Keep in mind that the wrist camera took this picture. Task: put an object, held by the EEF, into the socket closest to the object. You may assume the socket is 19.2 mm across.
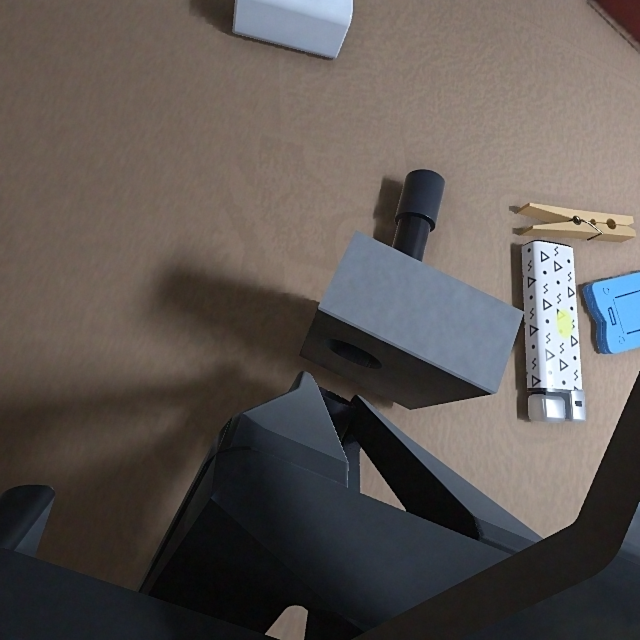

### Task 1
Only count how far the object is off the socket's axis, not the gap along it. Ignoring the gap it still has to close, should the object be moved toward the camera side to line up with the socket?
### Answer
Yes
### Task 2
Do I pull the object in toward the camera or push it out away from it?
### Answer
Pull it in toward the camera, 9.9 mm.
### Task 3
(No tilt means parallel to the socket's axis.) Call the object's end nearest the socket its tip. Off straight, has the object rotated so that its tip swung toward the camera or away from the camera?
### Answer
Toward the camera
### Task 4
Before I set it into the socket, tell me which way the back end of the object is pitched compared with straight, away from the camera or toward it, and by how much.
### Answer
Away from the camera by 15.8°
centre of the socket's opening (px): (352, 354)
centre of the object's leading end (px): (331, 395)
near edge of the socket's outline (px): (356, 346)
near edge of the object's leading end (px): (329, 398)
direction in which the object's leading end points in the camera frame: [0.42, -0.91, 0.02]
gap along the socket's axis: 12.7 mm
